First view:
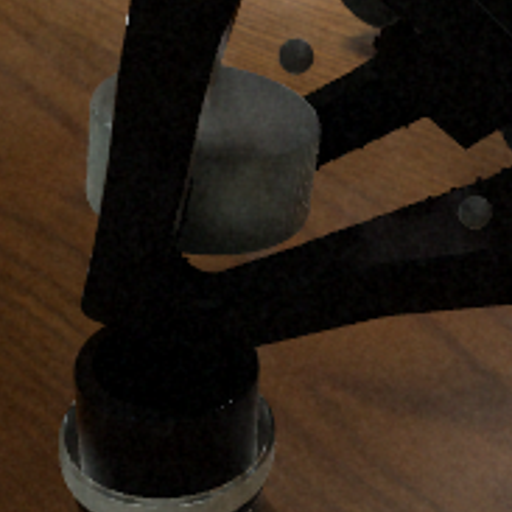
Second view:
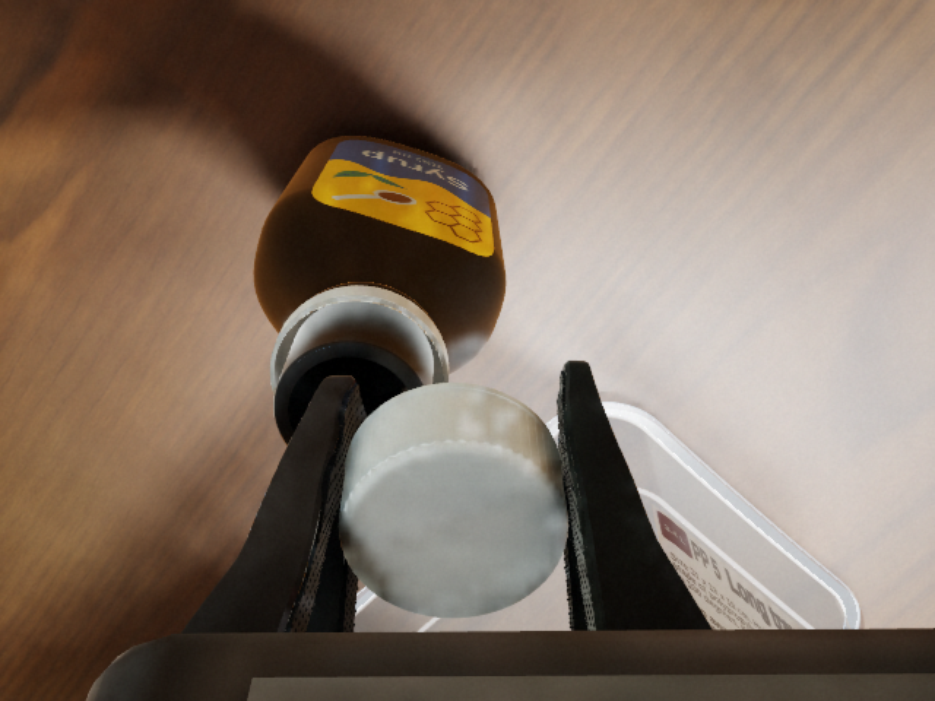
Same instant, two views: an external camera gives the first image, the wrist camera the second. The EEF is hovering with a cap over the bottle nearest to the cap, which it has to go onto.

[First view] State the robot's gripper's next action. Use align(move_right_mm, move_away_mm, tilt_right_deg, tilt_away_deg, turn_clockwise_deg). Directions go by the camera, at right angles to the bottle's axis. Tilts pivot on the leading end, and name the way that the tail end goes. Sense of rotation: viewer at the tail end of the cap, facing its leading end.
align(-4.6, -15.5, -4, 0, 0)
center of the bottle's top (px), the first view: [167, 359]
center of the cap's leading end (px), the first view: [200, 195]
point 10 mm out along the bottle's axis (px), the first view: [166, 300]
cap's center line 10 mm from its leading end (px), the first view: [206, 131]
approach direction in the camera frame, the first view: [-0.12, 0.81, 0.57]
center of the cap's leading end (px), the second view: [453, 474]
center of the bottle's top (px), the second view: [351, 413]
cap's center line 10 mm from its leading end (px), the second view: [453, 518]
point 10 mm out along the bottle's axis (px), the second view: [344, 446]
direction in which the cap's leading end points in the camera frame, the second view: [-0.02, -0.49, 0.87]
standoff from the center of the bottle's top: 16.8 mm
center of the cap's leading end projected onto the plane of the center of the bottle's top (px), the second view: [454, 416]
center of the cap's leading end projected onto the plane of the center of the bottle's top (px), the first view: [200, 293]
